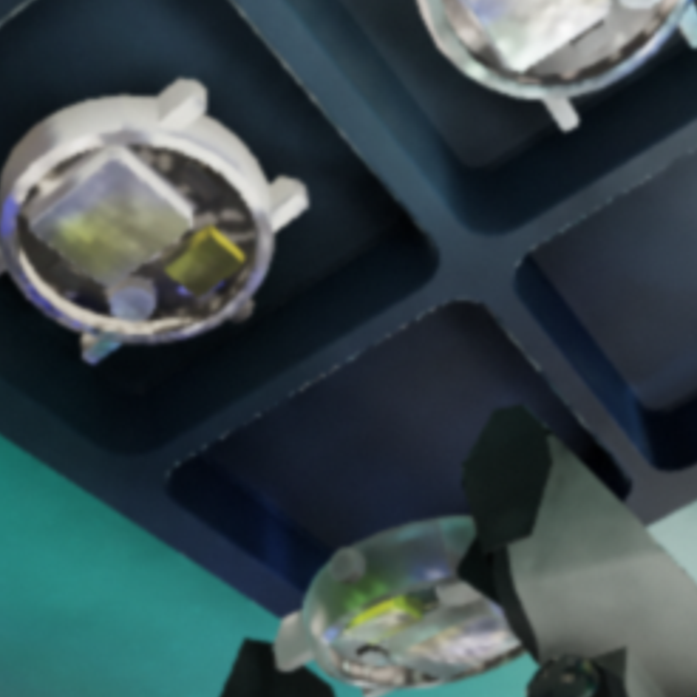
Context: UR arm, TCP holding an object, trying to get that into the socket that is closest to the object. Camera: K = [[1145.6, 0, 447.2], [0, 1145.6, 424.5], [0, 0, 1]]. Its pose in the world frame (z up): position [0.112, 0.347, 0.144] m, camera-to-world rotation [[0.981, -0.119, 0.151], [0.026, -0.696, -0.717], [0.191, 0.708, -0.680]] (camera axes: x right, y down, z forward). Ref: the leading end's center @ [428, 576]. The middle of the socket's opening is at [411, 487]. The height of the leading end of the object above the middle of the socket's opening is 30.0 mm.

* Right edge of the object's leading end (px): [549, 549]
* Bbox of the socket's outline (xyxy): [149, 287, 640, 635]
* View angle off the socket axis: 50 deg
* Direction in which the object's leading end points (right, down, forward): [-0.20, -0.80, 0.56]
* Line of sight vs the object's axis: 63 deg
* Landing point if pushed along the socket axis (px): [395, 430]
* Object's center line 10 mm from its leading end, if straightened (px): [441, 633]
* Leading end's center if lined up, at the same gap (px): [444, 631]
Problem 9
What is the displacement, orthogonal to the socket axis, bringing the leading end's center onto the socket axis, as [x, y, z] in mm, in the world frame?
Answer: [2.7, -14.9, 0.0]
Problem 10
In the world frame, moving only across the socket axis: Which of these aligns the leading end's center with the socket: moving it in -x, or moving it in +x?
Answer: +x
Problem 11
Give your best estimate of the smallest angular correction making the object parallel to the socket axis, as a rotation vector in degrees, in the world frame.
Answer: [-9, -1, 0]
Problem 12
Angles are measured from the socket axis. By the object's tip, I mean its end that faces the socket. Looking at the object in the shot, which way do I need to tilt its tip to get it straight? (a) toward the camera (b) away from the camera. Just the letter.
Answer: b
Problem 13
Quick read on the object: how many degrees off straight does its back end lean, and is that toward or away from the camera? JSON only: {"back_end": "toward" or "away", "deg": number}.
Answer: {"back_end": "away", "deg": 9}
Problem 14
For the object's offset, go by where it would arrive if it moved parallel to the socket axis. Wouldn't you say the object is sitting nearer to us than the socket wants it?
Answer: Yes
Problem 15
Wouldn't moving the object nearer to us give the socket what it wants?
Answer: No
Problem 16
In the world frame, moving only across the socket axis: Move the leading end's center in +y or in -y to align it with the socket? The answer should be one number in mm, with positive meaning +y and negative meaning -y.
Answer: -14.9
